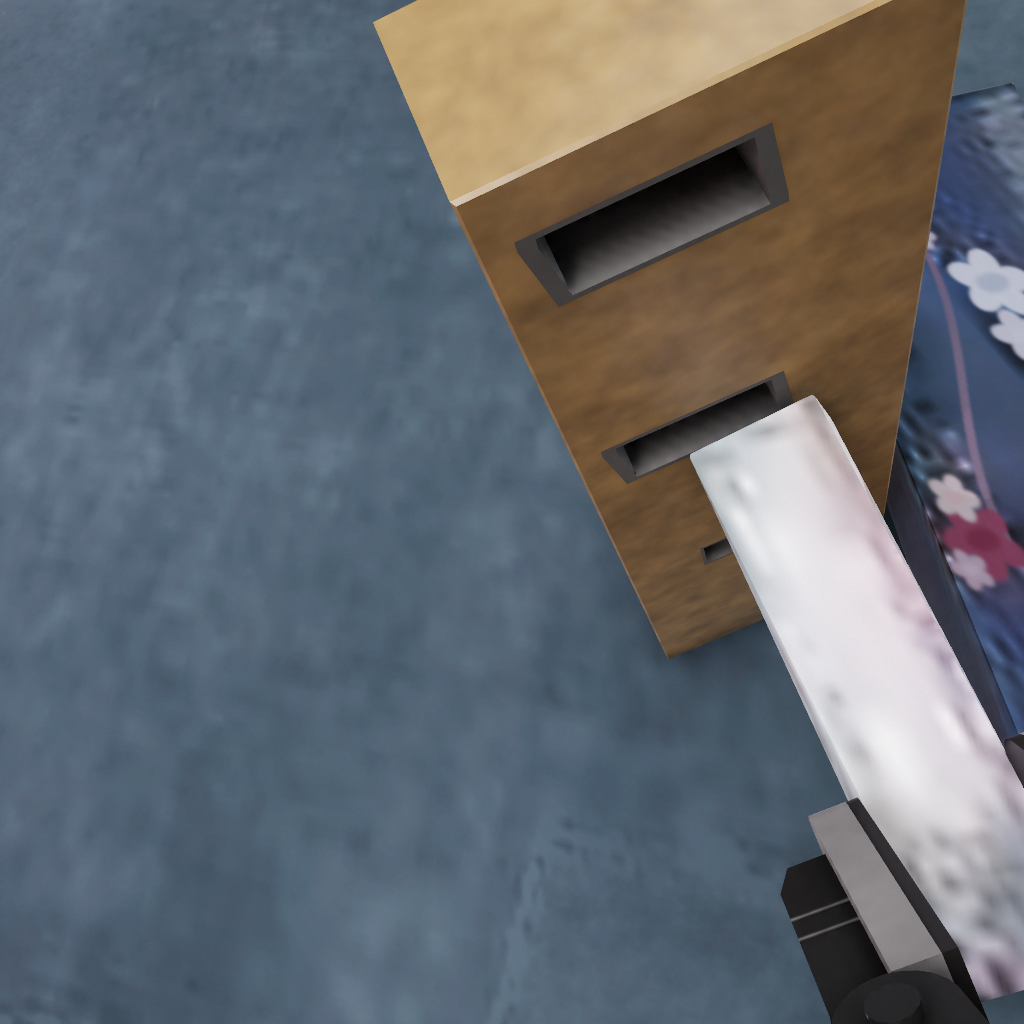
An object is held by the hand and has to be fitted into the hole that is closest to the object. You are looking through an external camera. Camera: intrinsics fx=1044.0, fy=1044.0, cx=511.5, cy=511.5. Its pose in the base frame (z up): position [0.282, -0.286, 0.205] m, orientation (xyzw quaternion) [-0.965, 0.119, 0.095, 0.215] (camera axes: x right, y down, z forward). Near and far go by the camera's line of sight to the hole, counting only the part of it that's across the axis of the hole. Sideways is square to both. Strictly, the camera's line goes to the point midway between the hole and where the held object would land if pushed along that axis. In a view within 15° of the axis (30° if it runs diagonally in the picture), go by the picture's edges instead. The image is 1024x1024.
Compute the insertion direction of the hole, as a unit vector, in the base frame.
[-0.14, 0.99, 0.00]
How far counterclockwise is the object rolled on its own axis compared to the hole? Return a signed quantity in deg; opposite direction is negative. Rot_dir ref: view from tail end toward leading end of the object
7
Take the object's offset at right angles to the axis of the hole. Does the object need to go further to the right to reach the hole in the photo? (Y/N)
N
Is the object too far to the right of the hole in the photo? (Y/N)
Y
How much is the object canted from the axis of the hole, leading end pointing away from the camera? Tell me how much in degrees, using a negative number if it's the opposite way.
-9
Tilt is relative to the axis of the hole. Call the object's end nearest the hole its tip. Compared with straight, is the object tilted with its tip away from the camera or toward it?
It's tilted with its tip toward the camera.
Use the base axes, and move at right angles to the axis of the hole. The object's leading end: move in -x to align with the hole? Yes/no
yes
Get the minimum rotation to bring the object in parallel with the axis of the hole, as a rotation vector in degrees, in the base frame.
[-9, -1, 0]
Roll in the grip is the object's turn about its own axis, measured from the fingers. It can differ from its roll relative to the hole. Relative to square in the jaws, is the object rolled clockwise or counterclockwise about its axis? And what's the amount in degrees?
counterclockwise, 7 degrees
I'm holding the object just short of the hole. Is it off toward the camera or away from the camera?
It's off away from the camera.
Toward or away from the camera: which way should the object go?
Toward the camera
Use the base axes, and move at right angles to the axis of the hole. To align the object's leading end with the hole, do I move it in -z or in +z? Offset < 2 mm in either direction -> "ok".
+z
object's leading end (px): (754, 429)
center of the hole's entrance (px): (700, 430)
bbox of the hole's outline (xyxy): [616, 380, 782, 475]
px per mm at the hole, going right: 7.0
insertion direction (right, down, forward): [-0.32, -0.83, 0.45]
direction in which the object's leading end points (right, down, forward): [-0.35, -0.89, 0.31]
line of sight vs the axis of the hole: 63 degrees
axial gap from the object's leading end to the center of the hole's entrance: 1.2 mm
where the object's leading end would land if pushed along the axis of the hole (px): (750, 422)
